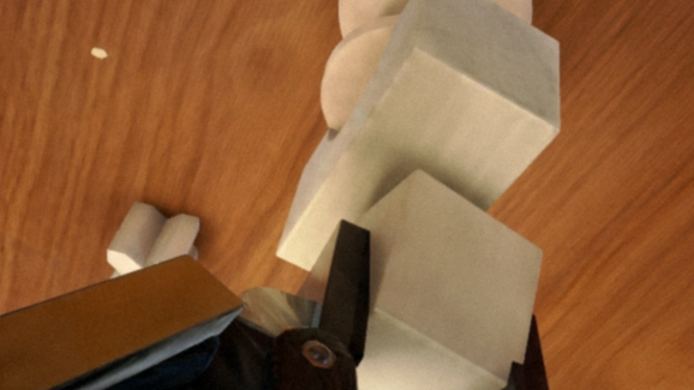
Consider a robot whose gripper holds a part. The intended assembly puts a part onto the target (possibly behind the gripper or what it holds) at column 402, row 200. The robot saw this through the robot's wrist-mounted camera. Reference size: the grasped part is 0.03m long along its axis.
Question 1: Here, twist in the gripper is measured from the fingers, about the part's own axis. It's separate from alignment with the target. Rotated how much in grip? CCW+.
-8°

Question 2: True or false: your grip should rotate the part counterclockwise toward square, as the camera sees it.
True

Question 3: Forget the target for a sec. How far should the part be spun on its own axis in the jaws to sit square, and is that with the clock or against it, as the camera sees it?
8 degrees against the clock

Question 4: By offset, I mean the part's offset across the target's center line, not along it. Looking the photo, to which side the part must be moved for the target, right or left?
Left

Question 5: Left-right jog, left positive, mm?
8.2 mm

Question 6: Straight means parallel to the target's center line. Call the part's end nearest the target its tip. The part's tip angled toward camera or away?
toward

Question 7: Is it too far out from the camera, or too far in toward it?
Too far out from the camera, 3.7 mm.

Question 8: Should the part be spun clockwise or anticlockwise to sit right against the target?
anticlockwise

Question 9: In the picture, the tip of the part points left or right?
right
